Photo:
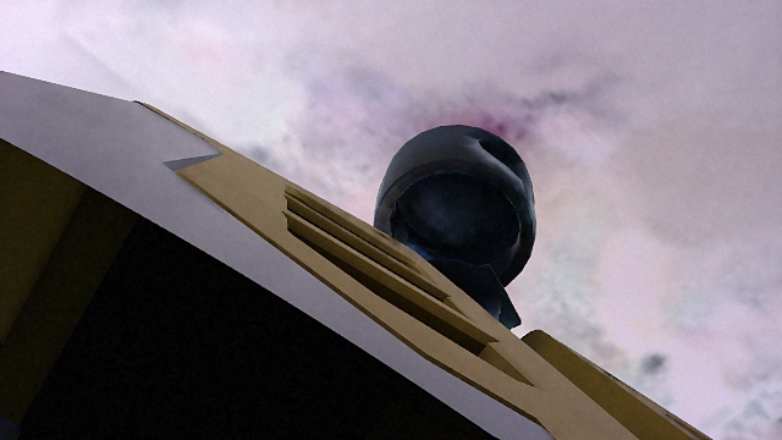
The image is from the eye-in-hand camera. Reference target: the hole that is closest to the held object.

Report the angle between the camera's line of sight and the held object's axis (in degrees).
39°
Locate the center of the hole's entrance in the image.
(453, 236)
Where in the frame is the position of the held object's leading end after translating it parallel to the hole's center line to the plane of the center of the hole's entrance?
(448, 301)
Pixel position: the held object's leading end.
(447, 309)
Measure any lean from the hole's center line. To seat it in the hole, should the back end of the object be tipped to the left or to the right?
right
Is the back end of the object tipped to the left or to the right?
left
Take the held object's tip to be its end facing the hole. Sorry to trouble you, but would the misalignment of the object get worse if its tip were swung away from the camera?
No
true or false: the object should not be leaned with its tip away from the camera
false
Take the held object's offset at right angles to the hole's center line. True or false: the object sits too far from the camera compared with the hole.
True
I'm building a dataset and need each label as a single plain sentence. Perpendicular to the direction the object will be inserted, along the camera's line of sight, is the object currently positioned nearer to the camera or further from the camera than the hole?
It is positioned further from the camera.
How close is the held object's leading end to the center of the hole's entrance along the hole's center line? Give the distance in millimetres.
1 mm
